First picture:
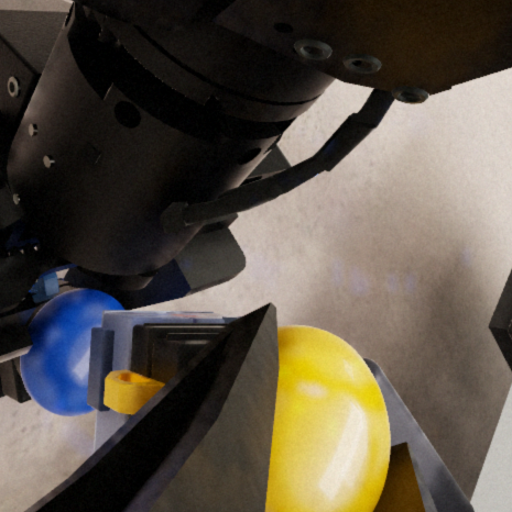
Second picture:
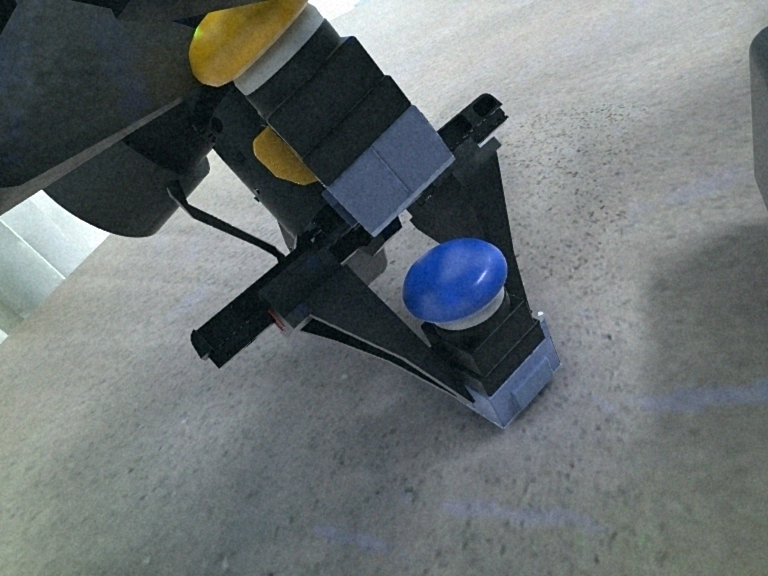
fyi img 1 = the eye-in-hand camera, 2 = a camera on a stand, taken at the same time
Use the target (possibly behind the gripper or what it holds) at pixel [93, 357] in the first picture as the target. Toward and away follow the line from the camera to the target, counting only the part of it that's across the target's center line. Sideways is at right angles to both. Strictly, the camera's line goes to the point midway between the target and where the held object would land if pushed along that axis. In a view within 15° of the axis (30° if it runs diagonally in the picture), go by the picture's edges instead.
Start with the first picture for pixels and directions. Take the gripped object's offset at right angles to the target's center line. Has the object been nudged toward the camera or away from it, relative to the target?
Toward it

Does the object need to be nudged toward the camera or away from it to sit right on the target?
Away from it

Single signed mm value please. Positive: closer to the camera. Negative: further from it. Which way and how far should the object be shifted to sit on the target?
-4

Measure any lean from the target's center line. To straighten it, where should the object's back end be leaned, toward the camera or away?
It should be leaned away from the camera.
